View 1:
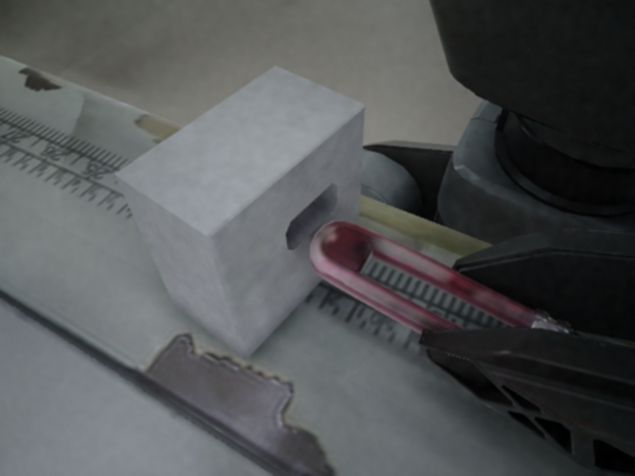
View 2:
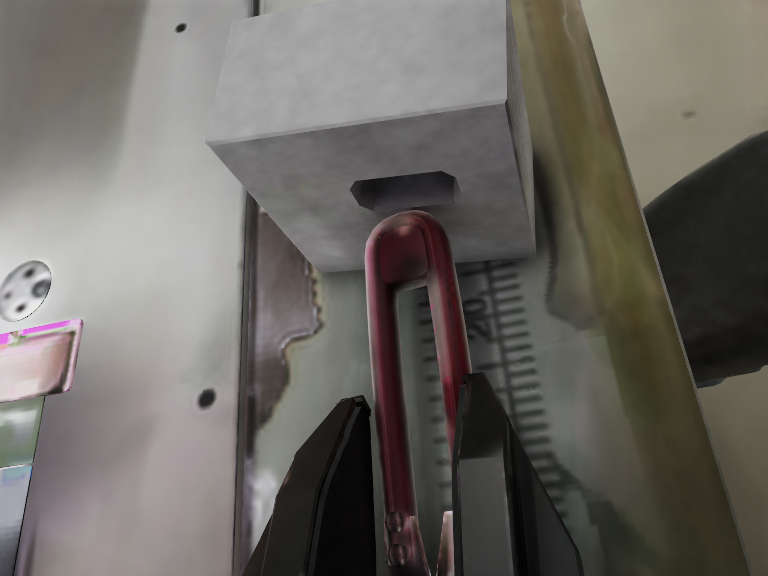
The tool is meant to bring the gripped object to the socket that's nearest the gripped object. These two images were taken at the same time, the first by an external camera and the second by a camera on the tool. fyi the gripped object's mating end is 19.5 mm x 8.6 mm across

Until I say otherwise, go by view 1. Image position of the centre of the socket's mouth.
(312, 216)
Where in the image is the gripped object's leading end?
(315, 237)
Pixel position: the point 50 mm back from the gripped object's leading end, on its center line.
(476, 321)
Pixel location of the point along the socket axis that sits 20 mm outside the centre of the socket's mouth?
(370, 249)
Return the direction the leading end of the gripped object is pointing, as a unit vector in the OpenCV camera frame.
[-0.85, -0.44, 0.28]
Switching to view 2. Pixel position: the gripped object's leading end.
(404, 216)
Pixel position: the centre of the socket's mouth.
(405, 192)
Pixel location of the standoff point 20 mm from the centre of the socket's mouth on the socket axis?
(400, 275)
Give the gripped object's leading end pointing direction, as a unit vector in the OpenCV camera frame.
[-0.08, -0.93, 0.36]
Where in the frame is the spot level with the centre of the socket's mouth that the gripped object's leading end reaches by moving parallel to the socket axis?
(404, 207)
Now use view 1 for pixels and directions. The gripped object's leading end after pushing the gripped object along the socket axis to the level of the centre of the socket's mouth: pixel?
(309, 234)
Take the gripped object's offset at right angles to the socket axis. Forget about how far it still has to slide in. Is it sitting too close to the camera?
No
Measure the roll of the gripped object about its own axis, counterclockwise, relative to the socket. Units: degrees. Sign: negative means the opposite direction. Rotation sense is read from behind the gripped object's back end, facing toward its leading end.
7
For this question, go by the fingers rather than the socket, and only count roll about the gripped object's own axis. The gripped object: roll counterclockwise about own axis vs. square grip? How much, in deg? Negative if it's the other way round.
6
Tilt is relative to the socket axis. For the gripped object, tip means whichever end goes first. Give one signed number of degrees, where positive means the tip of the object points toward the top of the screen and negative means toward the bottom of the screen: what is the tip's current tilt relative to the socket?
-3
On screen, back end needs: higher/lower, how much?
Lower, 3°
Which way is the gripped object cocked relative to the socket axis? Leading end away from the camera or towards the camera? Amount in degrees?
Towards, 9°
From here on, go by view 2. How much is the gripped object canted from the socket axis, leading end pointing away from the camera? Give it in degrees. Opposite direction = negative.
-3
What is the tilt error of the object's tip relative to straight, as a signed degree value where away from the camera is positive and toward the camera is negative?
-3°
